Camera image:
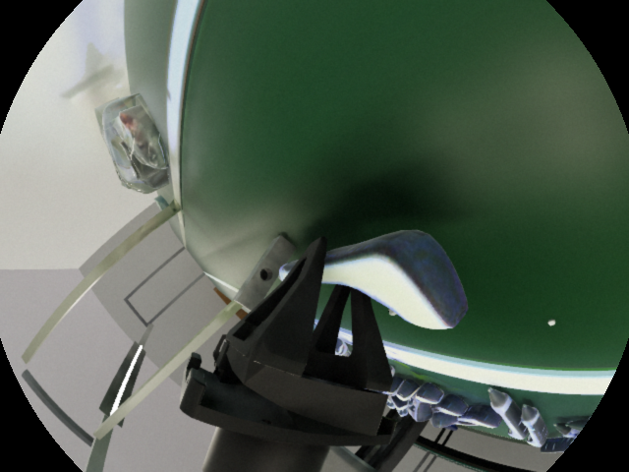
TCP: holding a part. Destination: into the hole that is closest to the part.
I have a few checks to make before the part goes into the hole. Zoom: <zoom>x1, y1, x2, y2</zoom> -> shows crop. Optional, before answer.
<zoom>210, 240, 310, 340</zoom>
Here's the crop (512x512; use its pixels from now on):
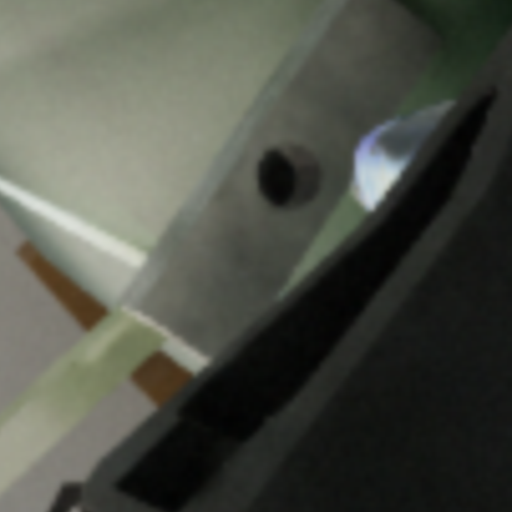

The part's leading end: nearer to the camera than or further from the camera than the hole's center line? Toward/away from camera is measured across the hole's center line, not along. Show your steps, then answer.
Leading end at (357, 186), hole at (289, 176)
Gap along the axis ≈ 20.3 mm
Pushed straight in, it lands at (326, 189)
Its miss has a component of 35.1 px further from the camera
Scale that way ≈ 4.47 px/mm
Offset = 35.1 / 4.47 = 7.9 mm
So: further
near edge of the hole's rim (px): (256, 179)
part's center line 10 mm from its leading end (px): (373, 184)
